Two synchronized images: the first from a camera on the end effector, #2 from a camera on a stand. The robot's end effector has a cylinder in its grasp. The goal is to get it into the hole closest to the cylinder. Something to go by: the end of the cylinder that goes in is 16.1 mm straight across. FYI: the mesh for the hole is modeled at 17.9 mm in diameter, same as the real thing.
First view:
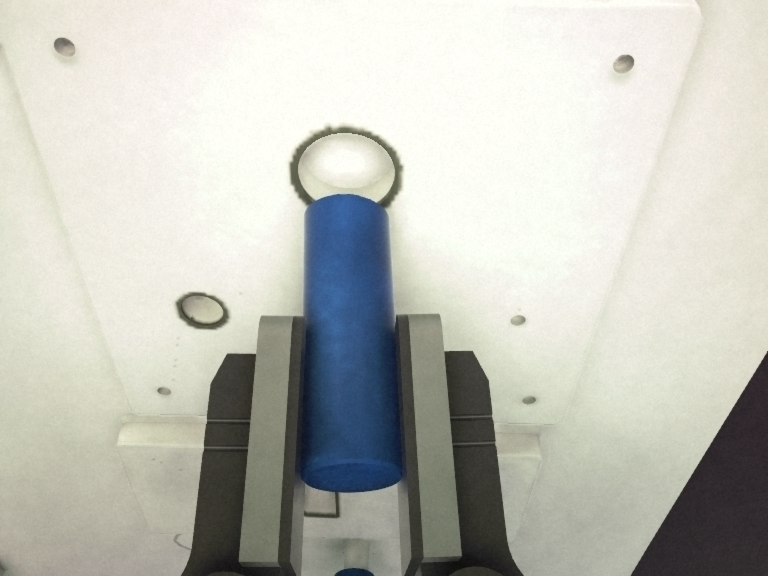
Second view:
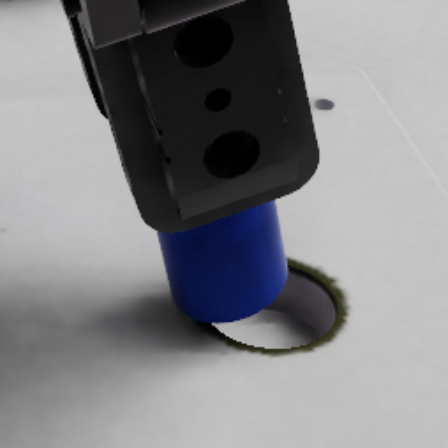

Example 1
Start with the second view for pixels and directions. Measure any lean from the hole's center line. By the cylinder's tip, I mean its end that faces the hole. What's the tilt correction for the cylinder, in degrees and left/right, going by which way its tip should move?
12° left

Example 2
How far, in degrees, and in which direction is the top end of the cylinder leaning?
12° to the left

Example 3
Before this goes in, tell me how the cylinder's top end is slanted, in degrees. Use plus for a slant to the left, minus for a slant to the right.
+12°

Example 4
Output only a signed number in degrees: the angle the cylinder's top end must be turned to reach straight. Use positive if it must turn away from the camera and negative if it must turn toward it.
8

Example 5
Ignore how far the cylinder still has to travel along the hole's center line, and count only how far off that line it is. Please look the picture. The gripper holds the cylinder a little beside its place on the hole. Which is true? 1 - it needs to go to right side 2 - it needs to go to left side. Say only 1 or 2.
1

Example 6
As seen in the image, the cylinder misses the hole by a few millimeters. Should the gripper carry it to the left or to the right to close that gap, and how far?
To the right, 5.4 mm

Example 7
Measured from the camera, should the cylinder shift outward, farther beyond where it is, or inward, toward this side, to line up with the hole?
Outward

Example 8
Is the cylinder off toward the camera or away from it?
toward
